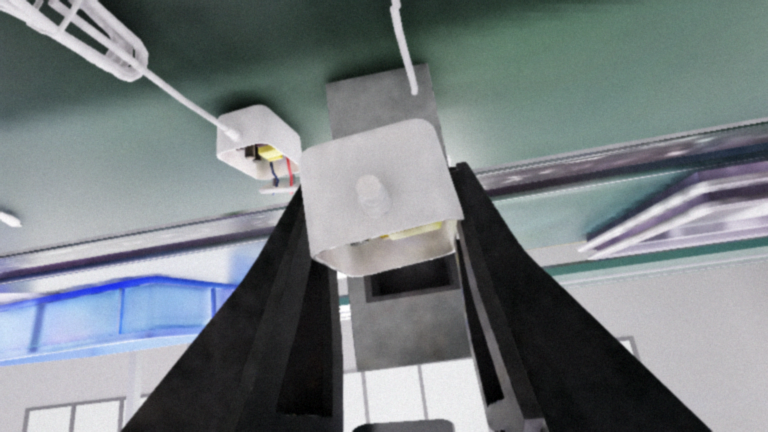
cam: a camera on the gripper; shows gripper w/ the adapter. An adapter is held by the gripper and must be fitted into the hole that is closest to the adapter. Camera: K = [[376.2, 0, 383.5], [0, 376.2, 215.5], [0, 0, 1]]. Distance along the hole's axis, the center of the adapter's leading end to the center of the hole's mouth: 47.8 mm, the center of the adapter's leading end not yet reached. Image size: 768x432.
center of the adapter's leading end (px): (395, 231)
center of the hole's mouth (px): (408, 261)
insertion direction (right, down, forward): [0.13, 0.28, 0.95]
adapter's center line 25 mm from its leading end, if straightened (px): (386, 209)
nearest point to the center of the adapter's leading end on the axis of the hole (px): (398, 237)
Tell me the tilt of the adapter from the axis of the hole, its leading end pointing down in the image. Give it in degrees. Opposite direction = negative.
-1
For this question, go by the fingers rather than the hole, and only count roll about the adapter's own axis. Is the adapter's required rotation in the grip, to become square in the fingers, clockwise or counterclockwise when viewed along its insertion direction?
Clockwise
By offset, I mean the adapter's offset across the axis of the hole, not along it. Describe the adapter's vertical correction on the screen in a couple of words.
Move it down
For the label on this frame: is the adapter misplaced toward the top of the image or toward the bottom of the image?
Top
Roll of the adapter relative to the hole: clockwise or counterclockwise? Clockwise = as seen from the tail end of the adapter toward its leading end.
counterclockwise
